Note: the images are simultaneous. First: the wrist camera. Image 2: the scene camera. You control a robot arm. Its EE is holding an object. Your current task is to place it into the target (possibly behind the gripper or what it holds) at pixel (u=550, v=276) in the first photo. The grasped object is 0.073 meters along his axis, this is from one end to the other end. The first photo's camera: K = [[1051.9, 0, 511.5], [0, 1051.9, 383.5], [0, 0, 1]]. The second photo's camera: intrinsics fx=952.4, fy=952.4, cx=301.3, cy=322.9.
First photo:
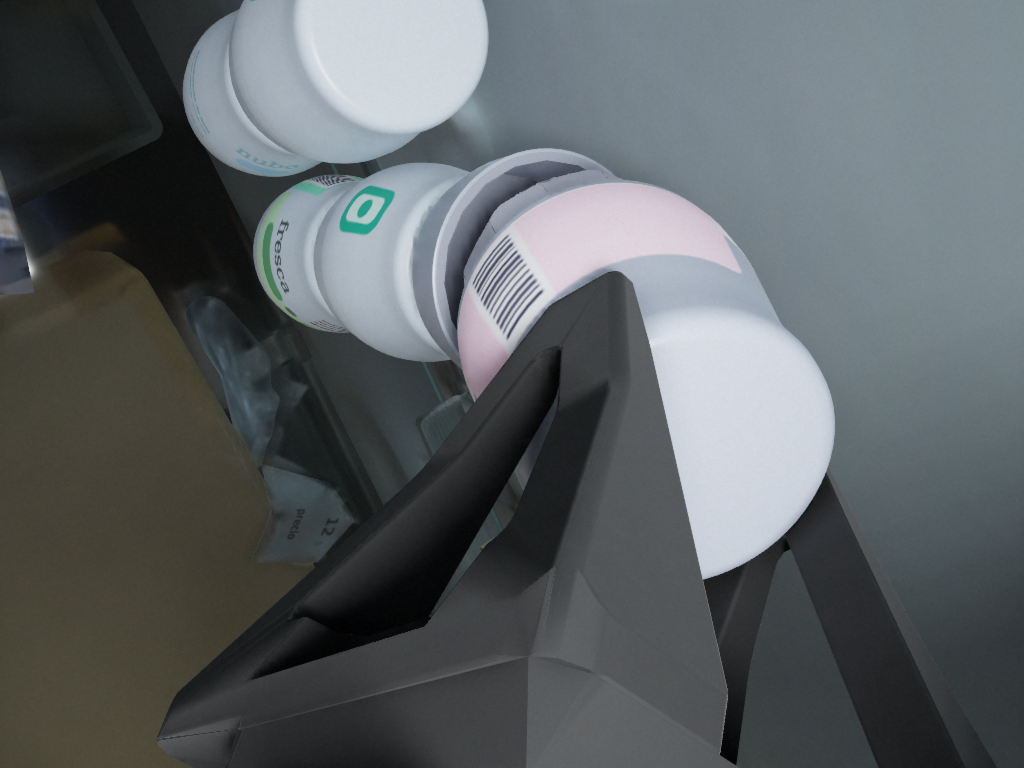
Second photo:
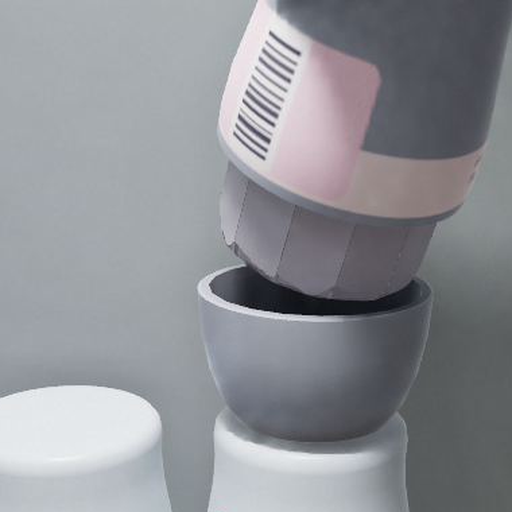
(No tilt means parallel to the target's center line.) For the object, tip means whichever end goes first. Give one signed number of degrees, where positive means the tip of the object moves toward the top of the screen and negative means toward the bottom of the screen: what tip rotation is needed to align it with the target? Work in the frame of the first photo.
-20

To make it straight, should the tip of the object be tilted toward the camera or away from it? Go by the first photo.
The tip should be tilted 13° toward the camera.
